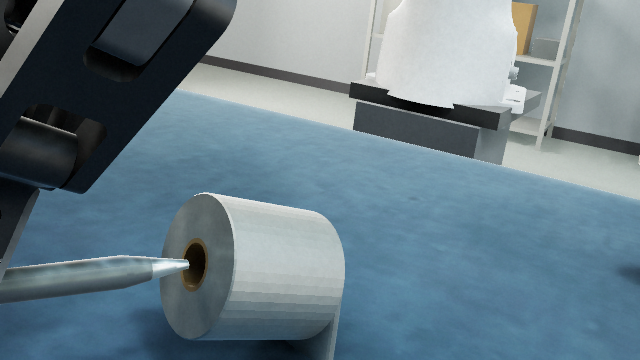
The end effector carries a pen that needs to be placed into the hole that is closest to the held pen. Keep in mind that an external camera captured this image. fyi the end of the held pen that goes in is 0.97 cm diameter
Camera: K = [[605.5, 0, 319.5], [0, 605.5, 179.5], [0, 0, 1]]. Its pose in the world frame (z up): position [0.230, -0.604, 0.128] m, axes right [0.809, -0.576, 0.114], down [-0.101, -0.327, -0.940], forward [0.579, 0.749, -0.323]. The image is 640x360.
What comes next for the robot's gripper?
Swing the pen's tail end 11 degrees up in the image and 6 degrees towards the camera, pivoting on its leading end. Then push it straight in.
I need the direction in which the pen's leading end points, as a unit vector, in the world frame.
[1.00, -0.02, -0.07]
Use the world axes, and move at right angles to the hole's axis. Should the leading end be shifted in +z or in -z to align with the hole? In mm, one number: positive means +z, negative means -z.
0.0
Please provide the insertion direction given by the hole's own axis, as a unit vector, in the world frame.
[0.96, 0.00, -0.28]
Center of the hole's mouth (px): (193, 264)
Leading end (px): (187, 264)
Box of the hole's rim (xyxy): [182, 242, 205, 286]
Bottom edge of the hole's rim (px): (191, 287)
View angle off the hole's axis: 60 degrees
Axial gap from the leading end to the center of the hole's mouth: 2.4 mm
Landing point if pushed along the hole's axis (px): (194, 264)
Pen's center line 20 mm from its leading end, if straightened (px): (126, 259)
